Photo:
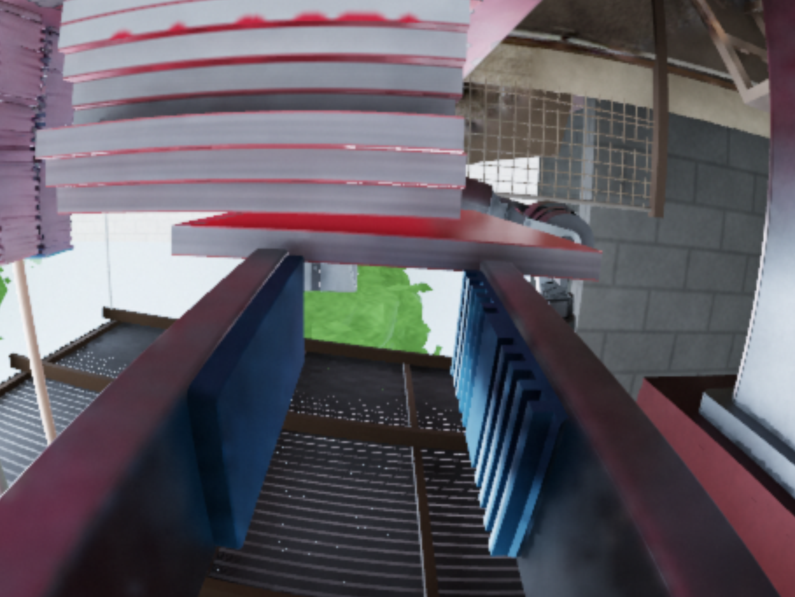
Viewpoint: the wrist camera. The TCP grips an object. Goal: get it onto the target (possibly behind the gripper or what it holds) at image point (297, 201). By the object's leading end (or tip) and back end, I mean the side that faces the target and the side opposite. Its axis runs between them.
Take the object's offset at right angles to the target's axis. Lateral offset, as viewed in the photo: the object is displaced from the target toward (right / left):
Right
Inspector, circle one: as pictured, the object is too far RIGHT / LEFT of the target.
Right
